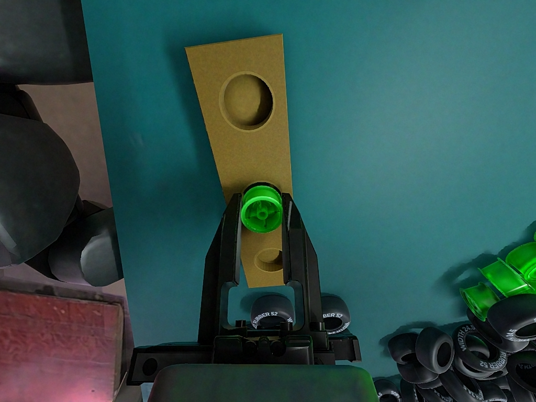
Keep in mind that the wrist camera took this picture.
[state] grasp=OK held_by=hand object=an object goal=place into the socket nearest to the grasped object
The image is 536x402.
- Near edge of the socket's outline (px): (262, 181)
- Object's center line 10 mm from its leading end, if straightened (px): (261, 212)
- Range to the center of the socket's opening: 14.7 cm
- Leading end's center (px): (262, 203)
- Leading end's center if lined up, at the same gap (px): (262, 200)
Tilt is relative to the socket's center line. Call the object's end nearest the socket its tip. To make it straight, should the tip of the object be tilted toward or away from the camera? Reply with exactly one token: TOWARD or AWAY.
TOWARD
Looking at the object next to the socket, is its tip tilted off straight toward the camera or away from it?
Its tip is tilted off away from the camera.
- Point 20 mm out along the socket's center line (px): (261, 218)
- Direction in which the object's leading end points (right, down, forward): [-0.03, -0.47, 0.88]
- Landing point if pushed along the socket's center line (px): (262, 202)
